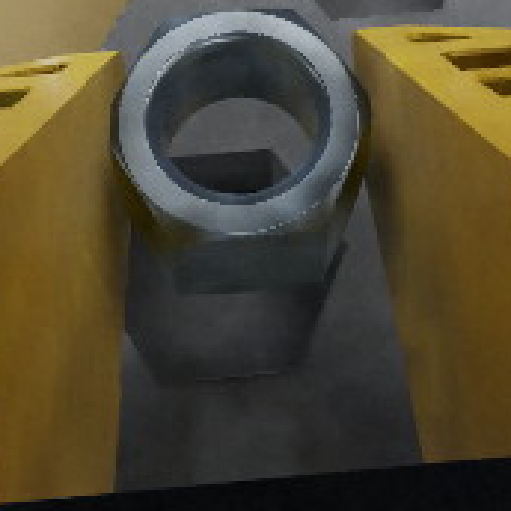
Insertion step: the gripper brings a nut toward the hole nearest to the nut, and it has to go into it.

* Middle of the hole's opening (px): (219, 258)
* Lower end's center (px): (240, 174)
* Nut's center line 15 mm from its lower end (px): (236, 92)
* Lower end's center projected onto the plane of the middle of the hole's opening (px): (247, 257)

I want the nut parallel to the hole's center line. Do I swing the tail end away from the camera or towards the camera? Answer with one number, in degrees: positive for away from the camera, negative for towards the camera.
1.2
